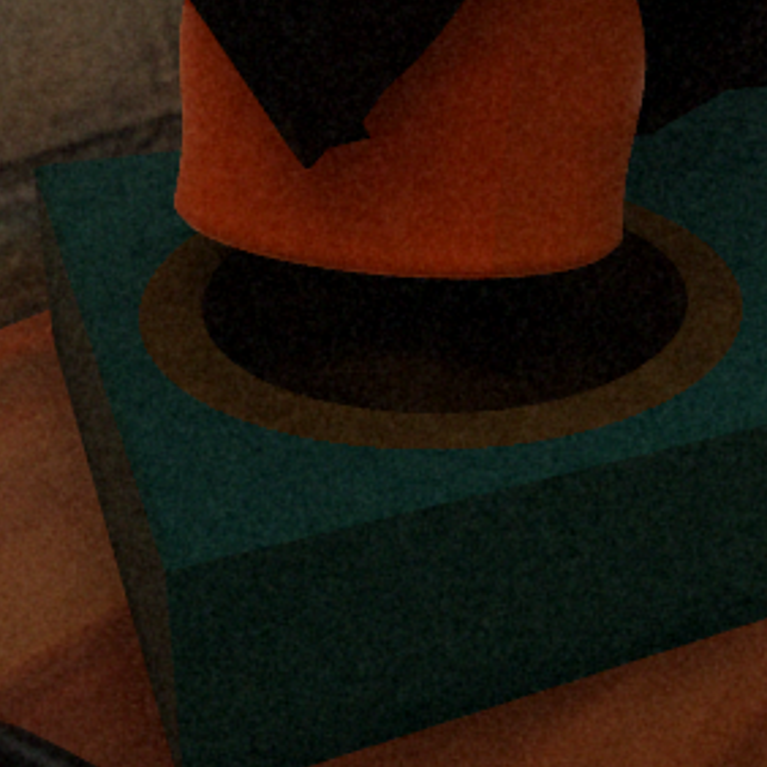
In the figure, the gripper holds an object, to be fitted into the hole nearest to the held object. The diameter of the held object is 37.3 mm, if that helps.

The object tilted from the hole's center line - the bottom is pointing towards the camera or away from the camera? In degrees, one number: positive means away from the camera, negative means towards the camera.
-12
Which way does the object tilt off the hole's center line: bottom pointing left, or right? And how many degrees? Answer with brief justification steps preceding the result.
Bottom at x=405, y=222
10 mm back along its center line: x=416, y=106
If it were straight, that would be at x=405, y=112
The difference has a component of 10.8 px right
At about 12.39 px/mm, that's 10.8 / 12.39 = 0.9 mm
Its top leans asin(0.9 / 10) = 5° that way, so its bottom points left
Answer: left, 5 degrees
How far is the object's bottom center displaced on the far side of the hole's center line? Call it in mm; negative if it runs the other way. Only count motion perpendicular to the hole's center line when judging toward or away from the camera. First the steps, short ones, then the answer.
Bottom at x=405, y=222, hole at x=451, y=287
Gap along the axis ≈ 6.9 mm
Pushed straight in, it lands at x=406, y=295
Its miss has a component of 7.5 px towards the camera
Scale that way ≈ 5.27 px/mm
Offset = 7.5 / 5.27 = 1.4 mm
Answer: -1.4
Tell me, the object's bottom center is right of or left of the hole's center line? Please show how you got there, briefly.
Bottom at x=405, y=222, hole at x=451, y=287
Gap along the axis ≈ 6.9 mm
Pushed straight in, it lands at x=406, y=295
Its miss has a component of 45.3 px left
Scale that way ≈ 11.71 px/mm
Offset = 45.3 / 11.71 = 3.9 mm
Answer: left
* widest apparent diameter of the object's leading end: 449 px
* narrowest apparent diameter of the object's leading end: 99 px
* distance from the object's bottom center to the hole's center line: 4.1 mm
